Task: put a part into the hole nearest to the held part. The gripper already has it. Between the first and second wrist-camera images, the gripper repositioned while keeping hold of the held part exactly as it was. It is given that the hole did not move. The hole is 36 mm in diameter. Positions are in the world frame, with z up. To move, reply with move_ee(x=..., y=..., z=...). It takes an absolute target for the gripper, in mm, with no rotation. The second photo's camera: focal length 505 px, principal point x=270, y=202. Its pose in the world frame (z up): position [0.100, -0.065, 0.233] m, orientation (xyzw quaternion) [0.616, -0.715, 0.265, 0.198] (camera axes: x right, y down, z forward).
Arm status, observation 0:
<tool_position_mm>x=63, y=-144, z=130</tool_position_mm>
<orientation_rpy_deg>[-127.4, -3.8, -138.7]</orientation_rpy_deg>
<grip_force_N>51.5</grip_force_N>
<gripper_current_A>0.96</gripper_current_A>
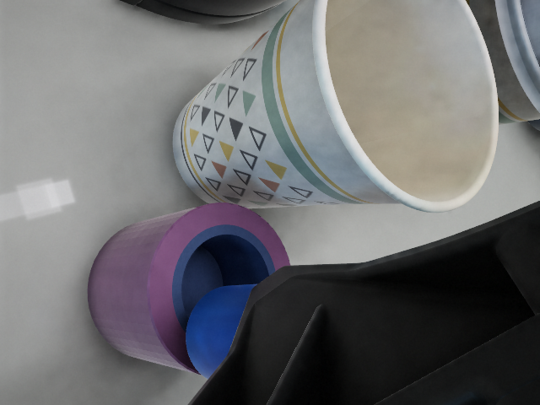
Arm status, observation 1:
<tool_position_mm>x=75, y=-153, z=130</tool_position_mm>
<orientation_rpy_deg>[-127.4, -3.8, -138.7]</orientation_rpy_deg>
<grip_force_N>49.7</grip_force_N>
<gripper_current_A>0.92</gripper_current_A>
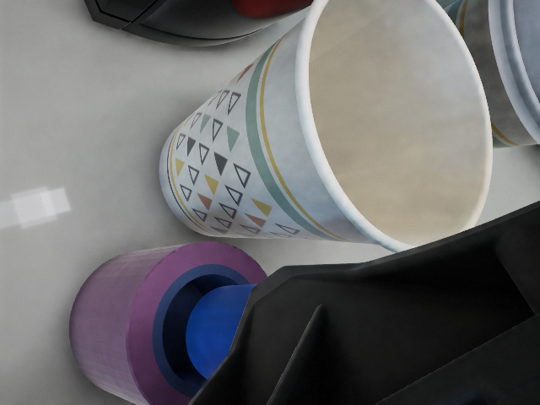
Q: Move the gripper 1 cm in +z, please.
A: move_ee(x=75, y=-153, z=140)
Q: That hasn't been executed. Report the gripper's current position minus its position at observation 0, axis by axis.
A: x=12, y=-9, z=0
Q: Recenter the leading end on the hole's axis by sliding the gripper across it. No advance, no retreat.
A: move_ee(x=76, y=-152, z=130)
